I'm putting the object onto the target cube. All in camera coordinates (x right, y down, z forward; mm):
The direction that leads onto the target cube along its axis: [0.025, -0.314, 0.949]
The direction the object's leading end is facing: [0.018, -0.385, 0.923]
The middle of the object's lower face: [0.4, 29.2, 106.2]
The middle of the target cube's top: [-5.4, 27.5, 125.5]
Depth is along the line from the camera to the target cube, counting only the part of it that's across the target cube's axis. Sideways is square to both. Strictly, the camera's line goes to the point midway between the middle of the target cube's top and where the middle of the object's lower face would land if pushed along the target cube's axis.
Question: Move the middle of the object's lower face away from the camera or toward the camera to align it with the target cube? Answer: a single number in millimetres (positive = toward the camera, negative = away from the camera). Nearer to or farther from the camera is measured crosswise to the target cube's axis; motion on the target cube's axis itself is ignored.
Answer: -4.9
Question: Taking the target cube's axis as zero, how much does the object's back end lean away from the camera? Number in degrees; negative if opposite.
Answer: 4.3
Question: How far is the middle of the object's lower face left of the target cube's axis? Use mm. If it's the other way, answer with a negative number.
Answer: -6.0
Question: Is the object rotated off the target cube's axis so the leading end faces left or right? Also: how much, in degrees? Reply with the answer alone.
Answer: left, 0.7°
